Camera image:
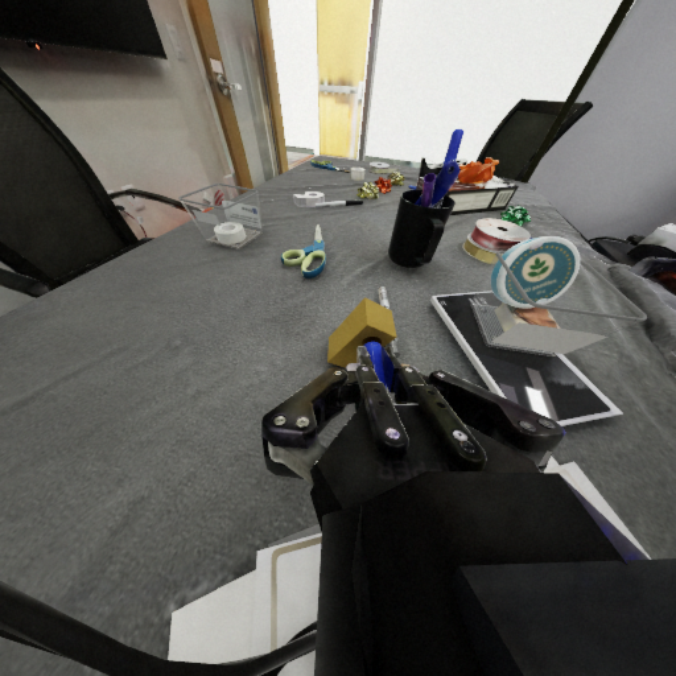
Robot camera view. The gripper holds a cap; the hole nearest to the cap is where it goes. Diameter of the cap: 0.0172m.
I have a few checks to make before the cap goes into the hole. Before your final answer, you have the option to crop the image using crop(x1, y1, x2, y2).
crop(310, 280, 450, 420)
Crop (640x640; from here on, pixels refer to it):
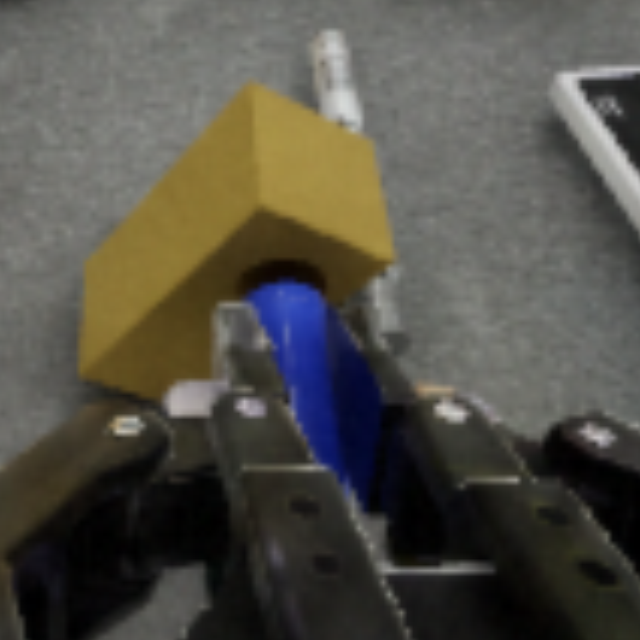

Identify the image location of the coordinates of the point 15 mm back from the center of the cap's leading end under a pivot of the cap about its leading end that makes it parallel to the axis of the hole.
(287, 368)

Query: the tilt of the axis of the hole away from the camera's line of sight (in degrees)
53.6°

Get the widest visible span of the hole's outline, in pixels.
93 px

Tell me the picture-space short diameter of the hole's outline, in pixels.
54 px

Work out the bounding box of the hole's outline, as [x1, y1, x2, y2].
[234, 259, 326, 314]

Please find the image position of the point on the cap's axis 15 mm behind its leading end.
(289, 367)

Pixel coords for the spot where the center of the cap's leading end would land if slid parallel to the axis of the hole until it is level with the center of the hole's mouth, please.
(279, 282)

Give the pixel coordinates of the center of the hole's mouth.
(280, 287)

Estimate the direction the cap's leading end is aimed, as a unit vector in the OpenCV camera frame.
[0.01, -0.78, 0.63]

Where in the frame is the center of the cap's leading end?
(281, 305)
